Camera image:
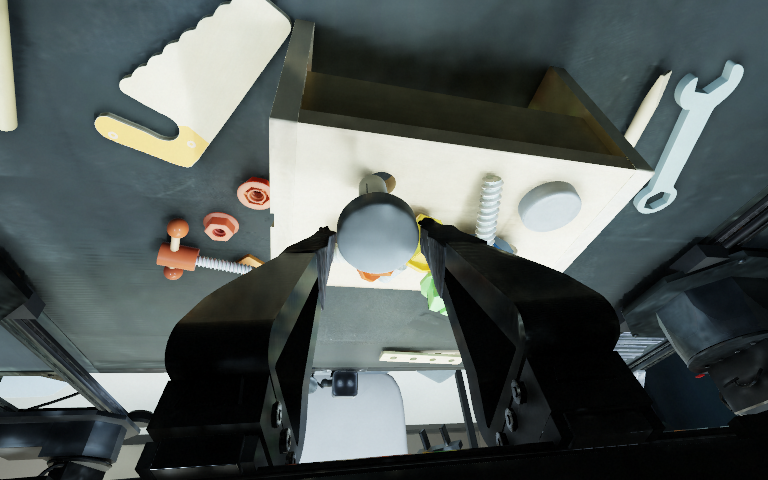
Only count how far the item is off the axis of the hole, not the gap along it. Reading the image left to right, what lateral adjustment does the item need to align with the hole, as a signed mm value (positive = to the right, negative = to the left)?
+5 mm
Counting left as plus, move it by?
-5 mm
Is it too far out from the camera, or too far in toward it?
Too far in toward the camera, 2 mm.
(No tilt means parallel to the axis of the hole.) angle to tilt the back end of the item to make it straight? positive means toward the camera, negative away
-19°
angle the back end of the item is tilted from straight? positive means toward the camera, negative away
+19°
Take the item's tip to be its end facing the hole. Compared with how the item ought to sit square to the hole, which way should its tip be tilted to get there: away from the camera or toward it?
Toward it
